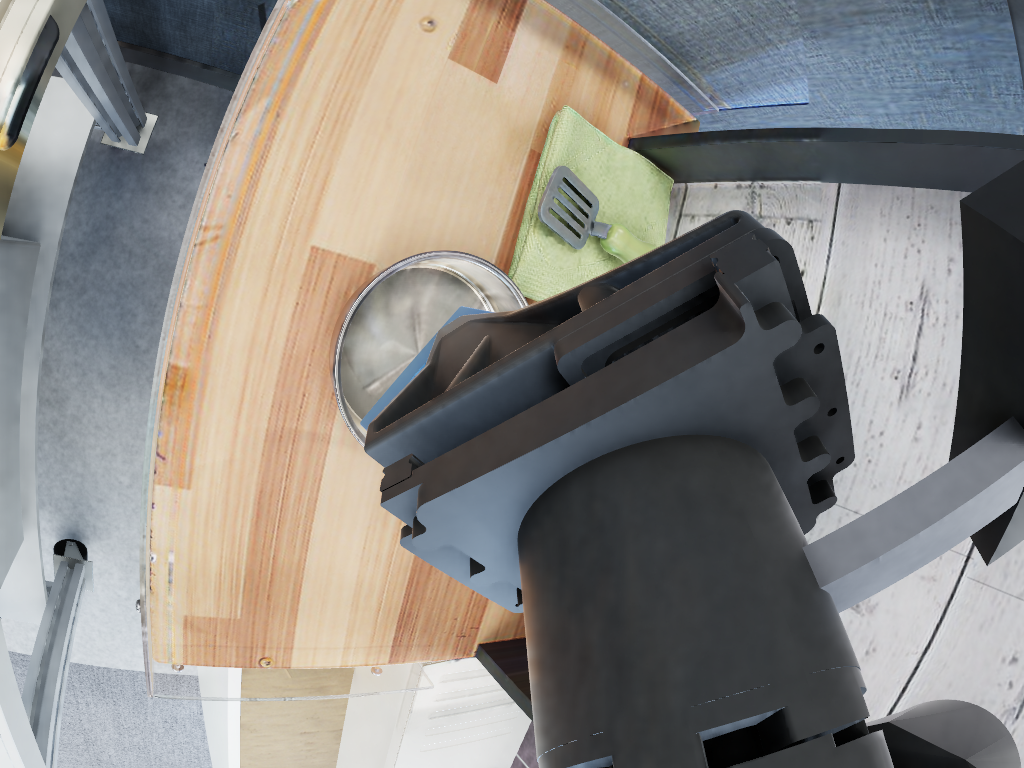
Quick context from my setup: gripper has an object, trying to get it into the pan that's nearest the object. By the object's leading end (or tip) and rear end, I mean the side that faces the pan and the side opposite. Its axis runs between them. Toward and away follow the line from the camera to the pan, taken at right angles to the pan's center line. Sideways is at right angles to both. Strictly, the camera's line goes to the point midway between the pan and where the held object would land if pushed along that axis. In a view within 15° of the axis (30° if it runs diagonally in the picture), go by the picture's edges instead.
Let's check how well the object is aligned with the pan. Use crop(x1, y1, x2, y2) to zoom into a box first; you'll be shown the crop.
crop(130, 100, 640, 610)
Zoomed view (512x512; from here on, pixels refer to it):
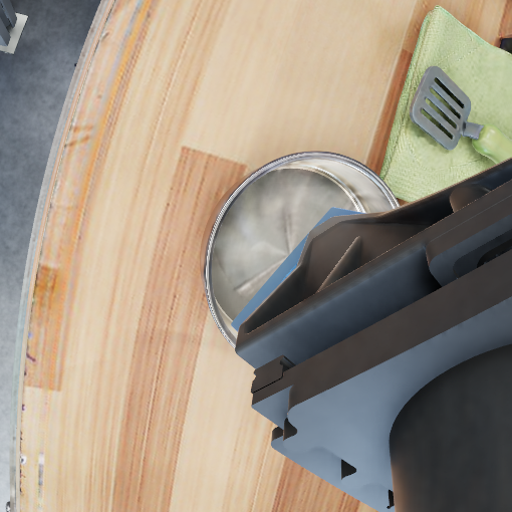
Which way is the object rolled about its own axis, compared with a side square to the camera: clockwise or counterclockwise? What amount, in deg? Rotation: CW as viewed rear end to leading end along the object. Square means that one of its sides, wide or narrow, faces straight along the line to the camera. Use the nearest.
15° clockwise
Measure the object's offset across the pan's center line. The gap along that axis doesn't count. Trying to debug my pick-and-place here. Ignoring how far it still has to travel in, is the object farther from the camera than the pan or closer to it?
Closer
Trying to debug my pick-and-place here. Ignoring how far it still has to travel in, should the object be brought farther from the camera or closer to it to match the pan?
Farther
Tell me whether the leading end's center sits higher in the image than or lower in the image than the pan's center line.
Lower
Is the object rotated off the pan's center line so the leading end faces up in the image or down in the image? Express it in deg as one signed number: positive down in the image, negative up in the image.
1
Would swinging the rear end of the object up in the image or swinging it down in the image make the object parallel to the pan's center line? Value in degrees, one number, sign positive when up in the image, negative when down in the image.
-1
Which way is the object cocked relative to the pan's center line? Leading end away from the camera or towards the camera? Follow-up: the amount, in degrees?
1° towards
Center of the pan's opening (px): (317, 267)
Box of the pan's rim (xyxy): [210, 157, 406, 369]
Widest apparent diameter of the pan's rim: 216 px
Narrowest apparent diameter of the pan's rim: 191 px
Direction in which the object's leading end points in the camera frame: [-0.56, -0.22, 0.80]
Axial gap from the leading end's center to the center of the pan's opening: 17.5 mm
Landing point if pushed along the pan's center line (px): (288, 278)
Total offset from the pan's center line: 13.9 mm
